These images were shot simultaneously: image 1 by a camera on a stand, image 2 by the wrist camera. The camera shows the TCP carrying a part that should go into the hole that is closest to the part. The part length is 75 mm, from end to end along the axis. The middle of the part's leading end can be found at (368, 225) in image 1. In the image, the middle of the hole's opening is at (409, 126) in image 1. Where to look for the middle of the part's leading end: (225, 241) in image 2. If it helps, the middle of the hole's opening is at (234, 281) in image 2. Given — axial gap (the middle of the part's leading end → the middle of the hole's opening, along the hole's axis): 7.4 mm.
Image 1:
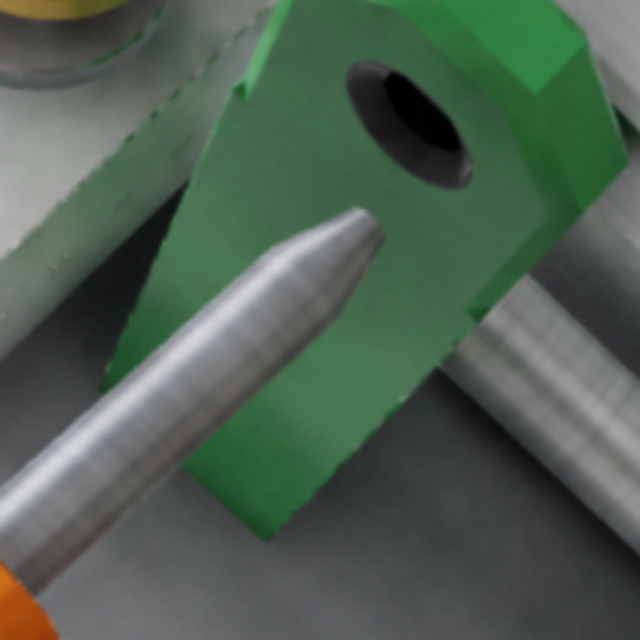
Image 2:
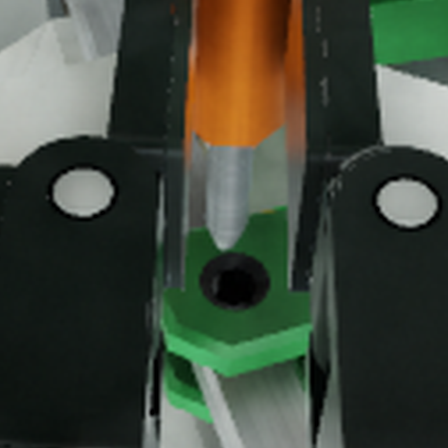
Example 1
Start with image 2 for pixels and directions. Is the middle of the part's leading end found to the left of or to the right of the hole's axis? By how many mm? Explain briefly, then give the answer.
Leading end at (225, 241), hole at (234, 281)
Gap along the axis ≈ 7.4 mm
Pushed straight in, it lands at (223, 268)
Its miss has a component of 12.0 px left
Scale that way ≈ 6.67 px/mm
Offset = 12.0 / 6.67 = 1.8 mm
Final answer: left, 1.8 mm
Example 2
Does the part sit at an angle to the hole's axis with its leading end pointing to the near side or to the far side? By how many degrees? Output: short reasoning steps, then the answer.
If it were straight, the part would be seen about 34° from end-on
It's seen about 31° from end-on
Its rear end leans 34 - 31 = 3° to the near side, so its leading end points to the far side
Final answer: far side, 3°
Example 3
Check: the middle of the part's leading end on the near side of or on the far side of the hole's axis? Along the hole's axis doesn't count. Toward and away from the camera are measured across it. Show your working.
Image 2: leading end at (225, 241), hole at (234, 281)
Image 1: leading end at (368, 225), hole at (409, 126)
Let g be the gap along the axis, d the offset away from image 2's camera, and s the offset to the right in image 2
s ≈ -1.8 mm
In image 2 it looks 5.7 mm out along the axis: 0.53 g + 0.85 d + 0.01 s = 5.7
In image 1 it looks 6.2 mm out along the axis: 0.9 g + 0.14 d + 0.42 s = 6.2
Solving: g = 7.4 mm, d = 2.1 mm
Final answer: far side
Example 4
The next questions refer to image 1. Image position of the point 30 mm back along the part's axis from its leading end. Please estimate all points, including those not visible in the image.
(21, 540)
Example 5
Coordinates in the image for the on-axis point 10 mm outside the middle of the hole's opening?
(307, 227)
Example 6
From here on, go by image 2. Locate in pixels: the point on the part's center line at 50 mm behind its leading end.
(238, 14)
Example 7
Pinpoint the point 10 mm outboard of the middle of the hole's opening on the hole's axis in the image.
(237, 244)
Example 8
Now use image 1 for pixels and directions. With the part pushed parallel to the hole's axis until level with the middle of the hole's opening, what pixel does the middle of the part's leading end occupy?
(442, 151)
